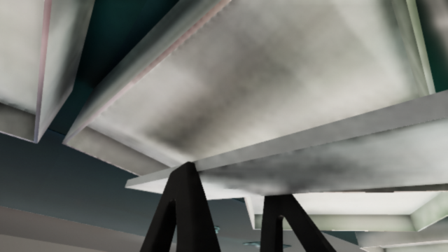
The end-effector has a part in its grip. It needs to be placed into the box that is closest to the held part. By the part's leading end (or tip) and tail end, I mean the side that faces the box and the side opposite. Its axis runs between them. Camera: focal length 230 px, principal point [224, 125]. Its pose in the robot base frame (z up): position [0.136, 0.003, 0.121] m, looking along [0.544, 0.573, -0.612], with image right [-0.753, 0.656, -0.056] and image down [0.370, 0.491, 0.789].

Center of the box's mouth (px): [228, 136]
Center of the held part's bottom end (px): [248, 174]
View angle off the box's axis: 54.8°
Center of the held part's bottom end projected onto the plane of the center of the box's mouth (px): [248, 135]
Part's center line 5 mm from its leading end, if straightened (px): [248, 184]
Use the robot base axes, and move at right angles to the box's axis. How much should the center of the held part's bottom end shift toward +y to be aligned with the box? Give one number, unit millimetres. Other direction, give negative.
-5.2
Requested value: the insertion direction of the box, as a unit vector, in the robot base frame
[0.00, 0.00, -1.00]
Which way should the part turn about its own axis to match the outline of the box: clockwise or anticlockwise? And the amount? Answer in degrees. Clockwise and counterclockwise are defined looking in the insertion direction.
Clockwise, 6.4°
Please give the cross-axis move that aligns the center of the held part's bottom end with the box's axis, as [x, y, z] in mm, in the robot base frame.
[9.2, -5.2, 0.0]
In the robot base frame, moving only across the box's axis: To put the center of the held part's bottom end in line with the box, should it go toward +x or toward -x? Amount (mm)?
+x, 9.2 mm
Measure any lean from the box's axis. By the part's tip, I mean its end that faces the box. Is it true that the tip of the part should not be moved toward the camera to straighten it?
Yes
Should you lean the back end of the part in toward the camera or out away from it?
toward
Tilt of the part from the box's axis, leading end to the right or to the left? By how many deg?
Right, 1.5°
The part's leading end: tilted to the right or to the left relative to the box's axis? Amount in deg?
Right, 1.5°
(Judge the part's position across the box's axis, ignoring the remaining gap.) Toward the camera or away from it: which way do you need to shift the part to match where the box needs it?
Away
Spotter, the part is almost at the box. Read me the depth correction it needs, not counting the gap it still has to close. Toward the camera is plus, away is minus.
-1.7 mm
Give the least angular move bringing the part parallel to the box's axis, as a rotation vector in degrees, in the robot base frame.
[9, -9, 0]
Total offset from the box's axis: 10.6 mm
